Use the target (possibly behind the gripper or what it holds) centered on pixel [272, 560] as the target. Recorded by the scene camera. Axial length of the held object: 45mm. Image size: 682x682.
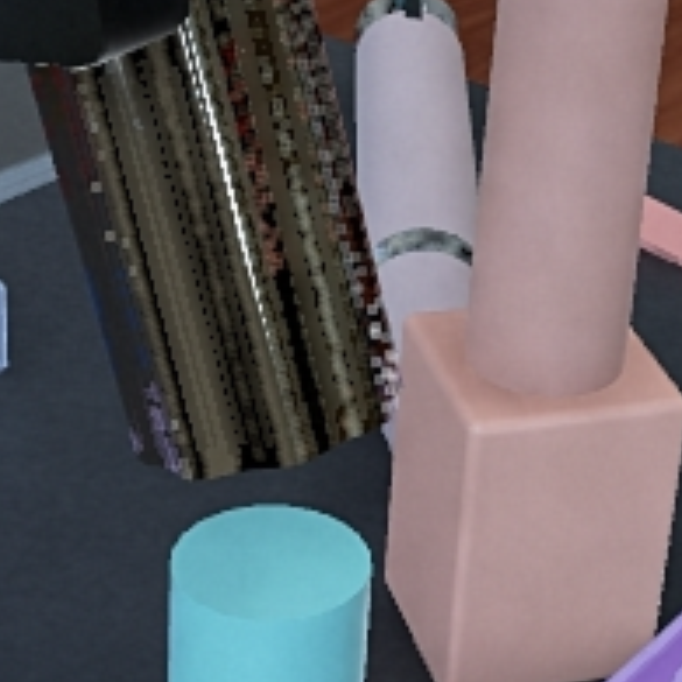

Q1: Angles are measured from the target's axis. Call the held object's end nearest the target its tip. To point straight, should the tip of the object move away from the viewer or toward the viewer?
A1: away
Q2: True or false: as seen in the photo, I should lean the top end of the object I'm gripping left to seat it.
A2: False
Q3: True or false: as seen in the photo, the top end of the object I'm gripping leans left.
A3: True
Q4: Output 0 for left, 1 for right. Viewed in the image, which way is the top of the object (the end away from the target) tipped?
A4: 0
